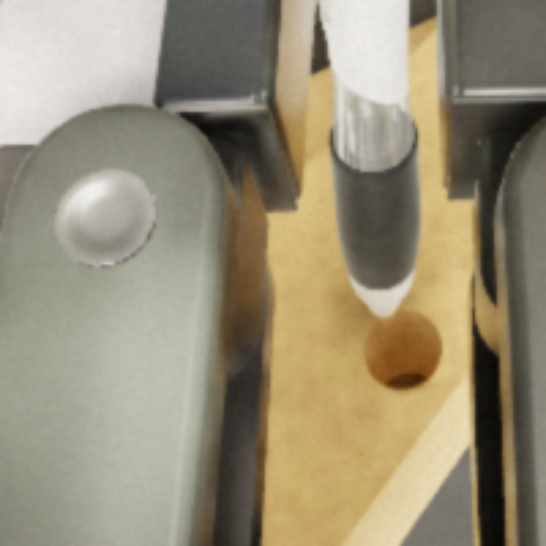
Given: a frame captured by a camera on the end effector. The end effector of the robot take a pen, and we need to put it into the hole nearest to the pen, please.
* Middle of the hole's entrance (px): (403, 349)
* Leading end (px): (384, 305)
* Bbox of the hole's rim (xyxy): [363, 310, 442, 389]
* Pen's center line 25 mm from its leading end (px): (379, 236)
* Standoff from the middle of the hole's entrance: 1 mm
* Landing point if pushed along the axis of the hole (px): (384, 308)
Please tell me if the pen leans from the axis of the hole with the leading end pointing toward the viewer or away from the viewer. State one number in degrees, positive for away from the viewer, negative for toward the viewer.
+1.0
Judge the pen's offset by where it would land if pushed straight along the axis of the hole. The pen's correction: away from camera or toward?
Toward the camera.
